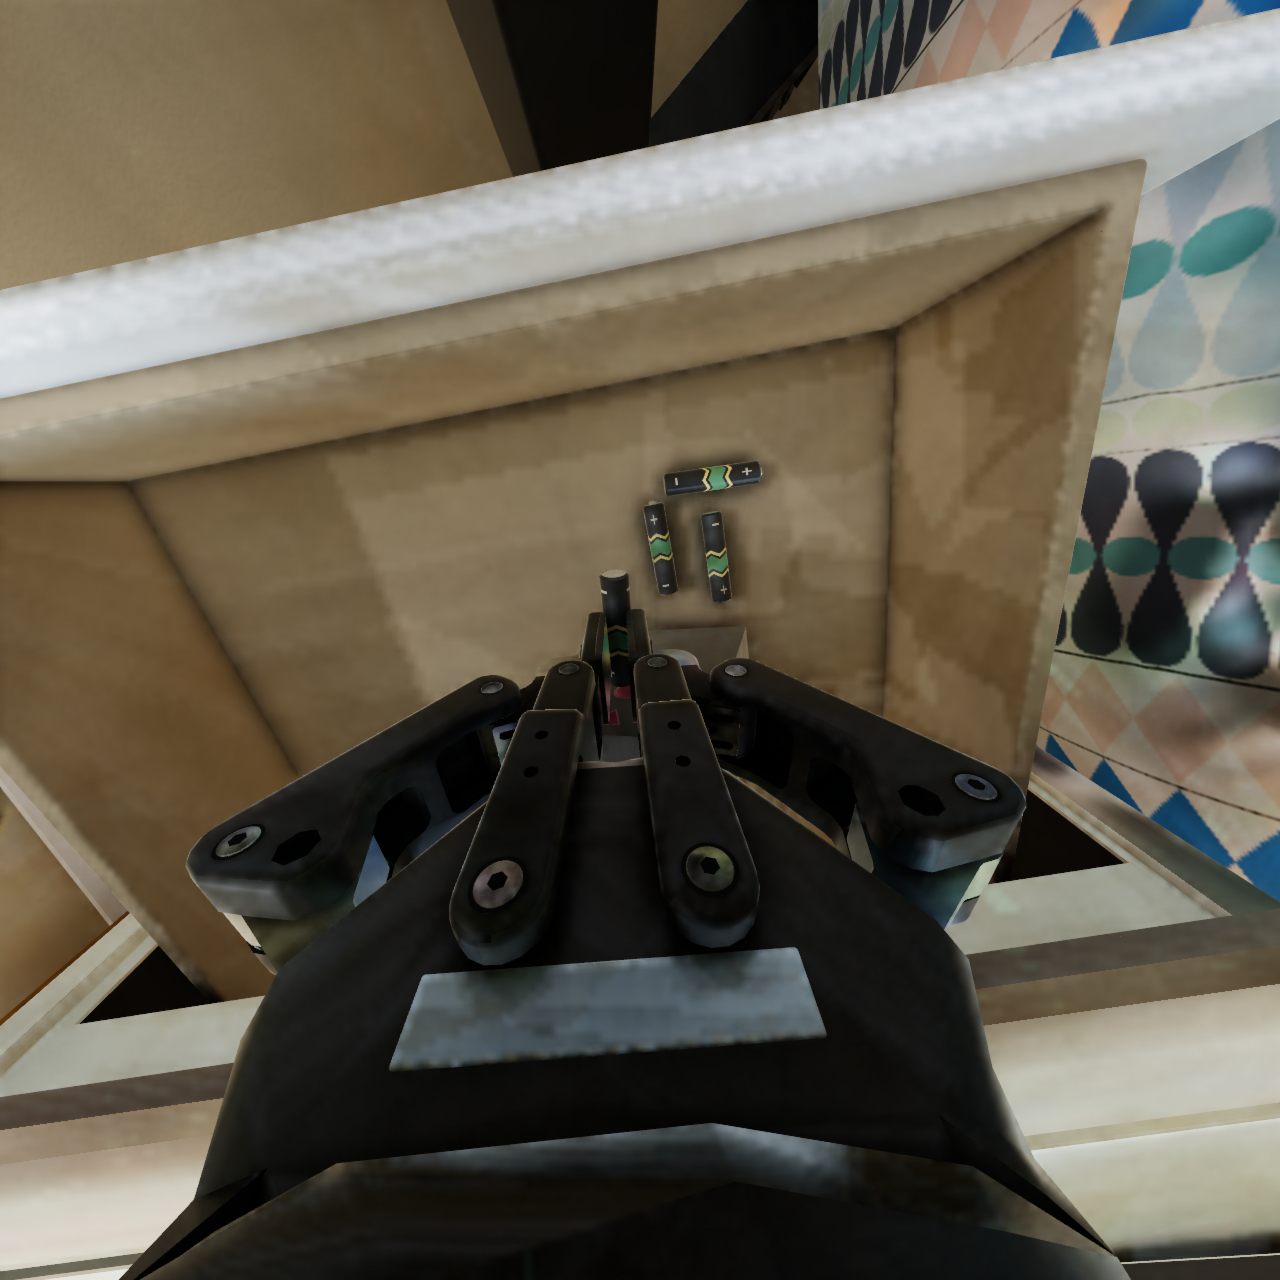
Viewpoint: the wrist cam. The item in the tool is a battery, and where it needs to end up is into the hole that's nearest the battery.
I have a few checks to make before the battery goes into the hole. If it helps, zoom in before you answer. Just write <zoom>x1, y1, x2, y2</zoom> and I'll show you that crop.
<zoom>540, 570, 680, 710</zoom>
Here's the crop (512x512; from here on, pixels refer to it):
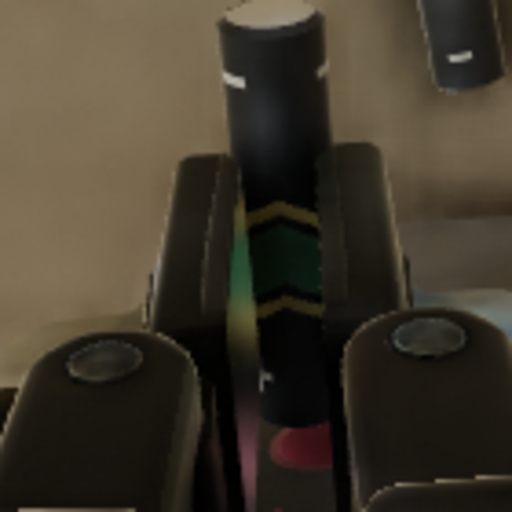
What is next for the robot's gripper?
Swing the battery's rear end 6.6° left and 8.2° away from the camera, pivoting on its leading end. Move the battery 2 mm right and 2 mm toward the camera. Then guide it straight in.
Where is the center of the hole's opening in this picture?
(329, 439)
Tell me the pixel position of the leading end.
(303, 416)
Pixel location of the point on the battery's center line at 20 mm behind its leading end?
(288, 244)
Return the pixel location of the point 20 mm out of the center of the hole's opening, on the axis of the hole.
(290, 259)
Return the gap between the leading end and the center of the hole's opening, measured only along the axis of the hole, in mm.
2
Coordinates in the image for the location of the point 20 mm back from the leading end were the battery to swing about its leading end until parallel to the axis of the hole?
(263, 237)
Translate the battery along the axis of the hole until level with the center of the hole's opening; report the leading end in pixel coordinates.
(307, 435)
